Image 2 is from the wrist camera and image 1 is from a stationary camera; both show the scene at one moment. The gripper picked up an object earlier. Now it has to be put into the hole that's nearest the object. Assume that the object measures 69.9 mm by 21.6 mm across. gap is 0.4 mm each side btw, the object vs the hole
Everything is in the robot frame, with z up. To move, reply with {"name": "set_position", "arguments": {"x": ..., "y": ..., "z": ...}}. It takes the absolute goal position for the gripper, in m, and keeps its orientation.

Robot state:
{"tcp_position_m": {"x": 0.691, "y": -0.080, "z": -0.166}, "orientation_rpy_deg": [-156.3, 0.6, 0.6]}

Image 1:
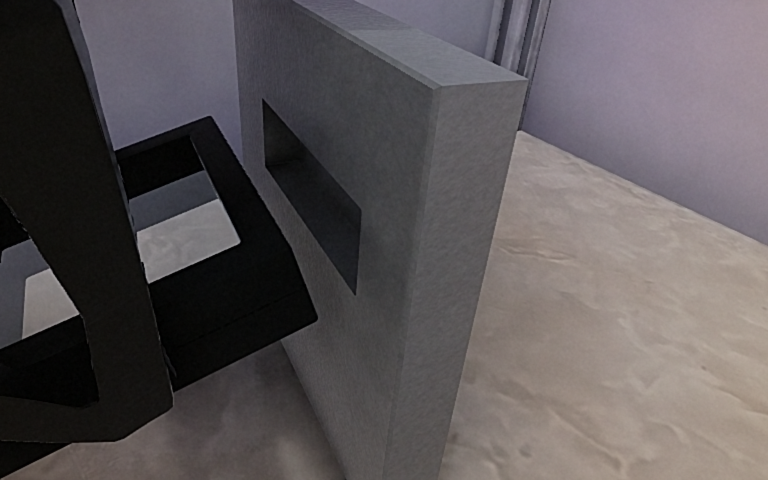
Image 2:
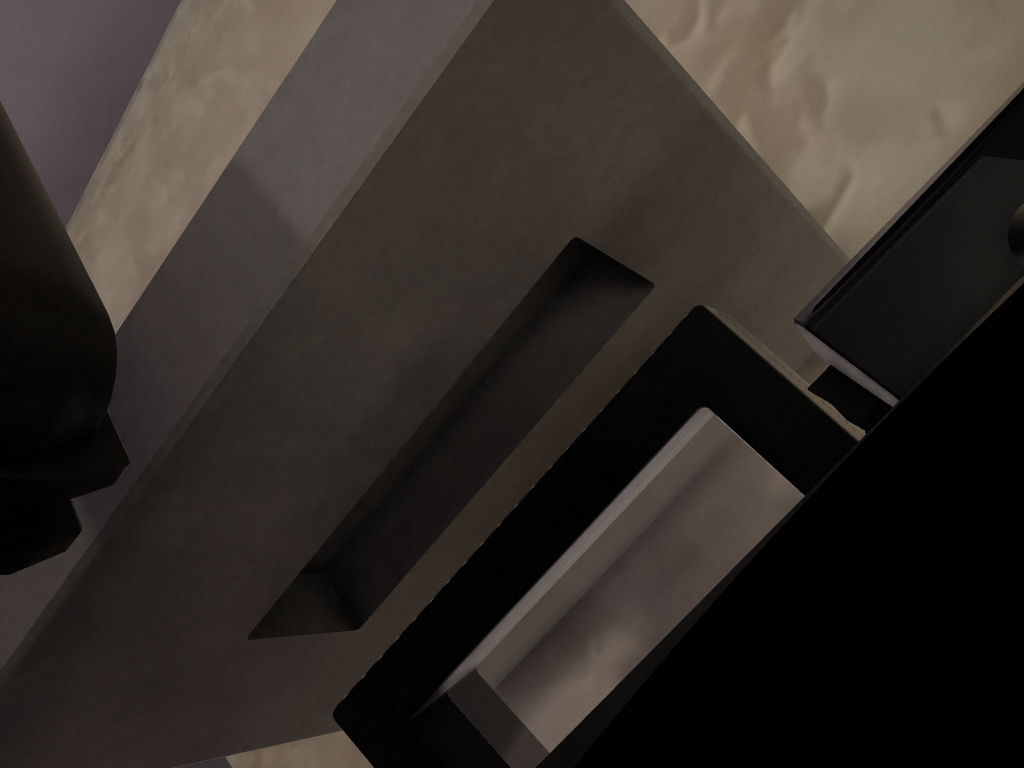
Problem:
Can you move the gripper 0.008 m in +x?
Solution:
{"name": "set_position", "arguments": {"x": 0.699, "y": -0.080, "z": -0.166}}
